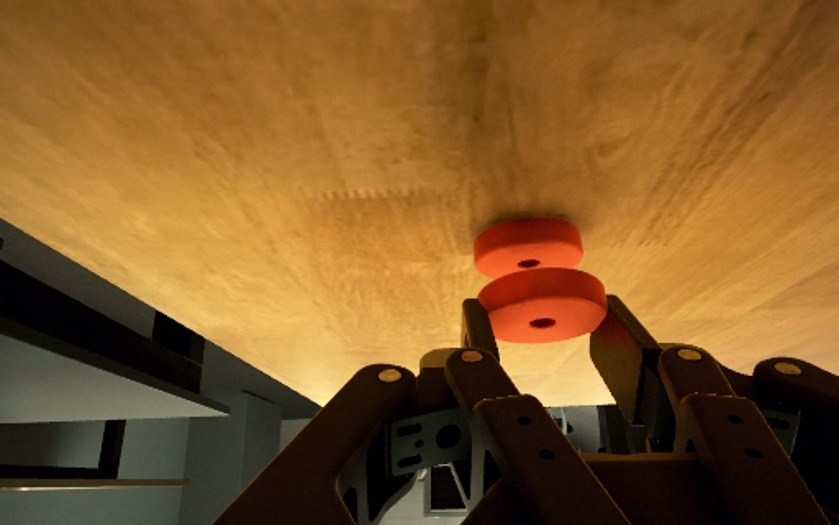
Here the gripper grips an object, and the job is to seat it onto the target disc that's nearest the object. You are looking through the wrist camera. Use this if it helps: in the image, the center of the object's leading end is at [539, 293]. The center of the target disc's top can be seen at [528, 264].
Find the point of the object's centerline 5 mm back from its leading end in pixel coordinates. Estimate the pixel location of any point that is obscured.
[540, 309]

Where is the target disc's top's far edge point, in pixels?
[530, 281]

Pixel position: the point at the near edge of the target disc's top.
[525, 243]

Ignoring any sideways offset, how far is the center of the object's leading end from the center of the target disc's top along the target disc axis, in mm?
18.1 mm

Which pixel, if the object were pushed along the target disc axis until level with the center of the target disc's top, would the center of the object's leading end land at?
[532, 238]

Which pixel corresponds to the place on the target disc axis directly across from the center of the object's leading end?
[534, 314]

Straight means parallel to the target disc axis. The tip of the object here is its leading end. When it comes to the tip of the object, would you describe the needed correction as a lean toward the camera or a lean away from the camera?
Toward

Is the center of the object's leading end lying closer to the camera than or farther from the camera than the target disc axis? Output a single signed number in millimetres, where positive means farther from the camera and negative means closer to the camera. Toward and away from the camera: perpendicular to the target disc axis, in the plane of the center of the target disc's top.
-21.9

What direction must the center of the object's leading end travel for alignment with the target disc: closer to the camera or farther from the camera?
Farther

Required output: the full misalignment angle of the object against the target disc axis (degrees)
6°
